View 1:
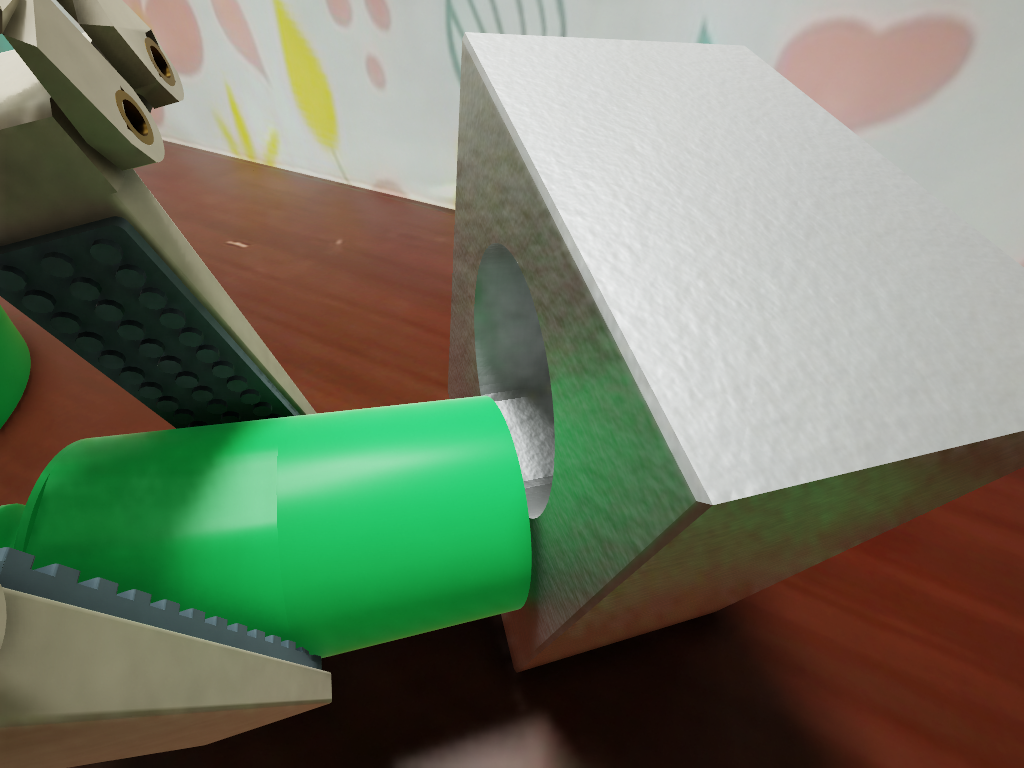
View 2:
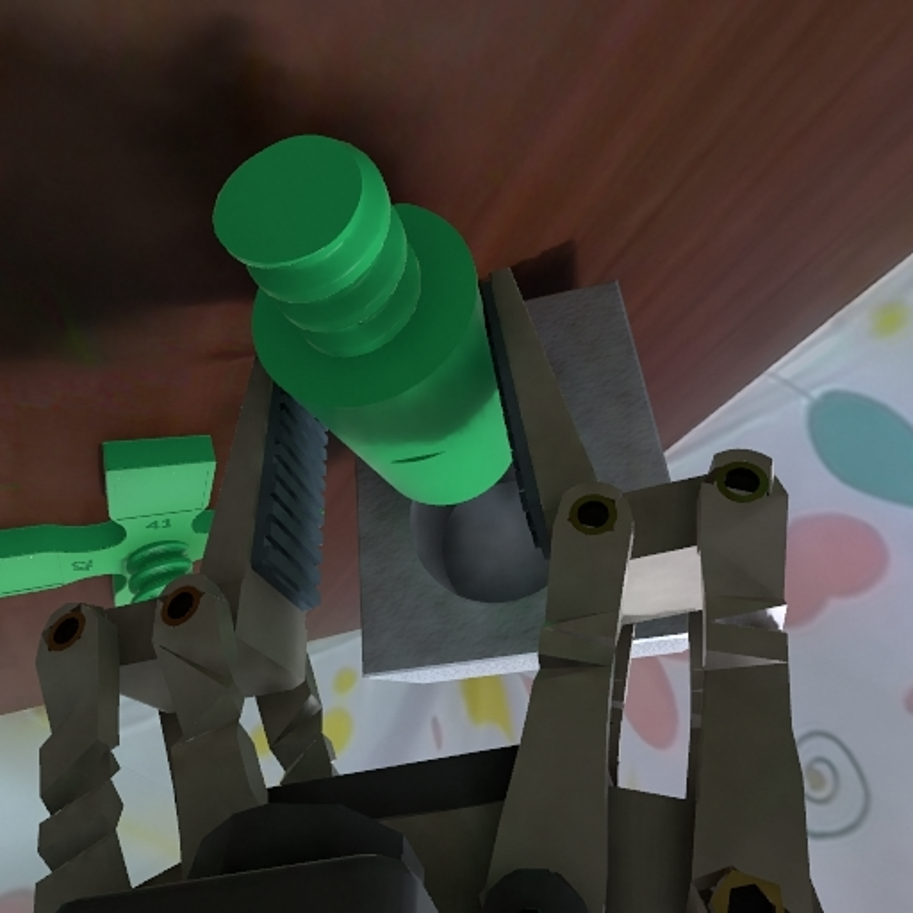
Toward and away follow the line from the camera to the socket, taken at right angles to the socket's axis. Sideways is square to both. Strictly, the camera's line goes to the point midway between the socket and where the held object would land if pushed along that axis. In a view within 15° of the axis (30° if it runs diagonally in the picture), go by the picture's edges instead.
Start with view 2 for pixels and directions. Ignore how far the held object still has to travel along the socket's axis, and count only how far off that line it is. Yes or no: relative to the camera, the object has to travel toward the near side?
Yes
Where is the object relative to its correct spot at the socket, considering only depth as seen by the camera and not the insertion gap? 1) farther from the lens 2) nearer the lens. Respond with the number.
1
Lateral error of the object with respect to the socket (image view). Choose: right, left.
Left
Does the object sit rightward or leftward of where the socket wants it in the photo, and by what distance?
Leftward, 1 mm
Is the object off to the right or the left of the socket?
It's off to the left.
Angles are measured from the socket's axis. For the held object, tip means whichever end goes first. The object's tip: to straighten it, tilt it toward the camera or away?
Toward, by 3°.
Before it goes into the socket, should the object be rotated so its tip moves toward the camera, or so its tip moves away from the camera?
It should be rotated so its tip moves toward the camera.
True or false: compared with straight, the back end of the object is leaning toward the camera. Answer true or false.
true
